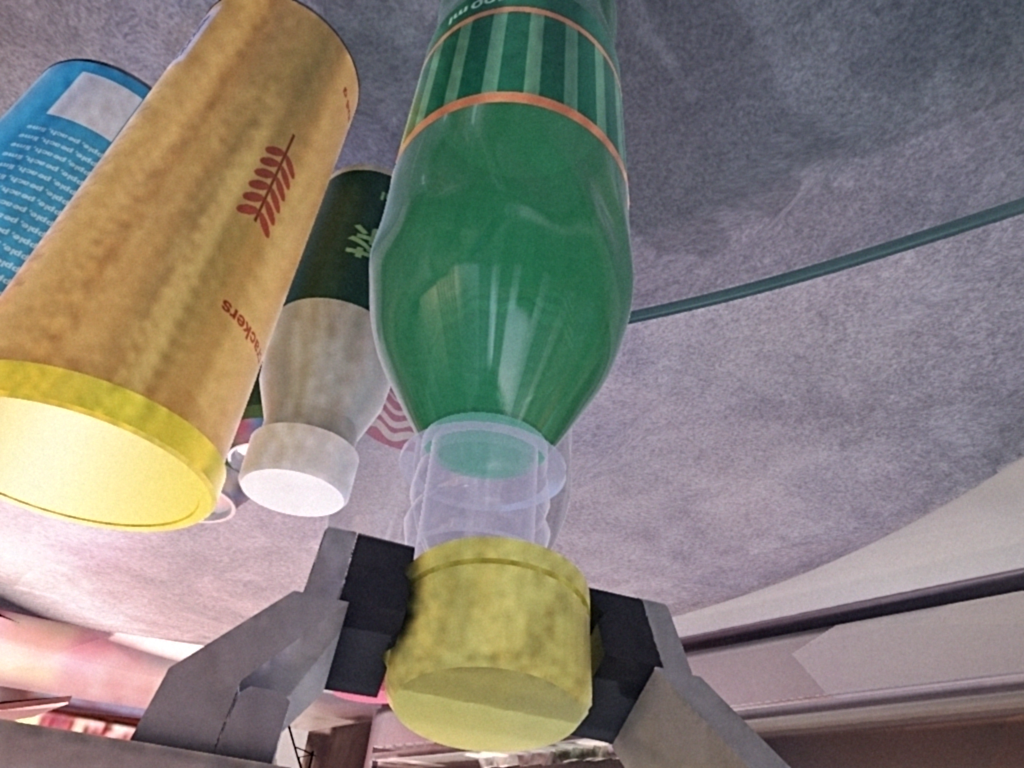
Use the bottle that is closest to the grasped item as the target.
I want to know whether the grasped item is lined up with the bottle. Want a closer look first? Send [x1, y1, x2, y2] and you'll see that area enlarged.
[320, 390, 680, 750]
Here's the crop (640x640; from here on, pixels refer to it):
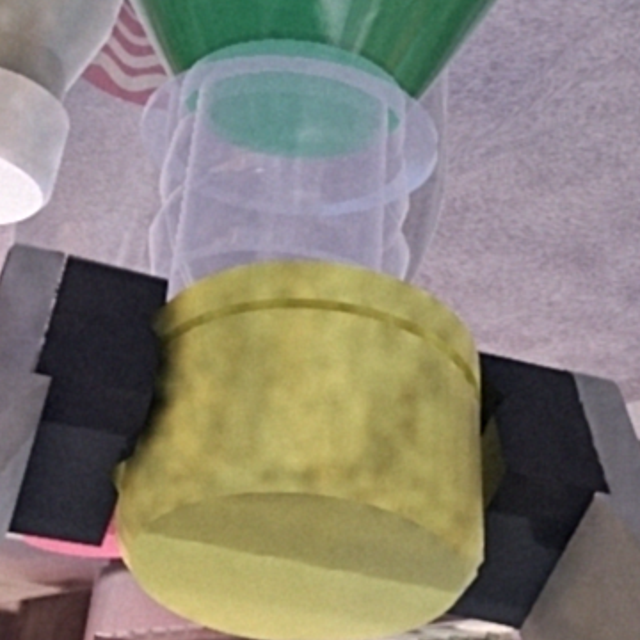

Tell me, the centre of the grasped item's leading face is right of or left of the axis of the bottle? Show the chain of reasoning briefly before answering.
Leading end at (312, 363), bottle at (274, 295)
Gap along the axis ≈ 9.0 mm
Pushed straight on, it lands at (319, 273)
Its miss has a component of 42.5 px right
Scale that way ≈ 9.97 px/mm
Offset = 42.5 / 9.97 = 4.3 mm
=> right

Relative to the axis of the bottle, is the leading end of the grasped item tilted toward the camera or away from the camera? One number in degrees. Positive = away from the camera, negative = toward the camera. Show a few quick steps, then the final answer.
If it were straight, the grasped item would be seen about 71° from end-on
It's seen about 58° from end-on
Its back end leans 71 - 58 = 13° toward the camera, so its leading end points away from the camera
=> 13

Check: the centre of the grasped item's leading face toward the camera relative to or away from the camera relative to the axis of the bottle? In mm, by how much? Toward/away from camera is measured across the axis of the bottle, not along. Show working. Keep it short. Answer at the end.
Leading end at (312, 363), bottle at (274, 295)
Gap along the axis ≈ 9.0 mm
Pushed straight on, it lands at (319, 273)
Its miss has a component of 25.5 px toward the camera
Scale that way ≈ 3.93 px/mm
Offset = 25.5 / 3.93 = 6.5 mm
=> toward, 6.5 mm
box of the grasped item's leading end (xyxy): [147, 260, 478, 449]
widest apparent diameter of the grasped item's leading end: 331 px
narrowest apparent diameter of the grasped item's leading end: 187 px
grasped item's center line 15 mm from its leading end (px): (300, 522)
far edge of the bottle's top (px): (272, 339)
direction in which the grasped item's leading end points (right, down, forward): [0.05, -0.64, 0.77]
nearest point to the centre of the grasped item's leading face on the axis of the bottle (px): (265, 382)
